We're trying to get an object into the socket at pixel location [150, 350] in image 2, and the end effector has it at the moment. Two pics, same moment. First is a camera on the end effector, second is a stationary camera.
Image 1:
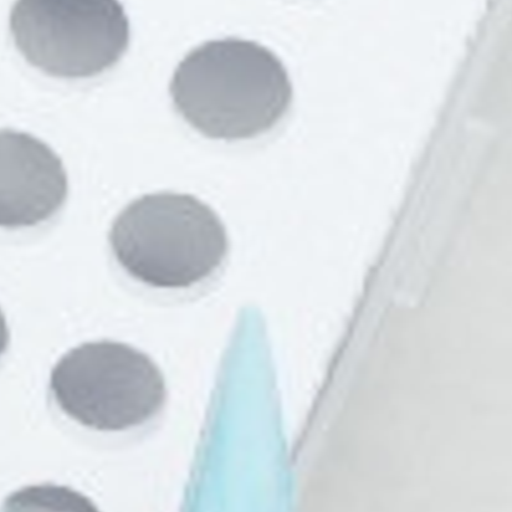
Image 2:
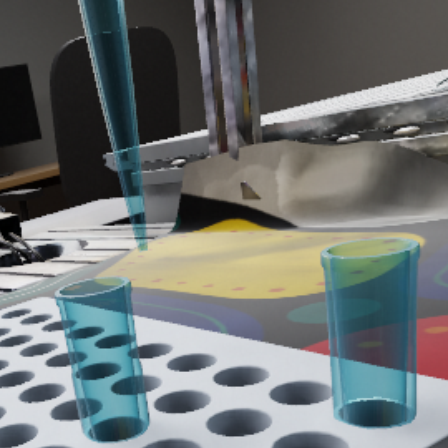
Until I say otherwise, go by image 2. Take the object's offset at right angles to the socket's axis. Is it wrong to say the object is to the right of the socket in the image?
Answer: No
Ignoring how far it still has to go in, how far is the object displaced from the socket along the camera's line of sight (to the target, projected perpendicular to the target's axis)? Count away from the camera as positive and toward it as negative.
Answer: +5.5 mm
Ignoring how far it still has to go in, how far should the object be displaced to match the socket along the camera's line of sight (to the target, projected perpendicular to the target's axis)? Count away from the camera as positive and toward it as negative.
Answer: -5.5 mm
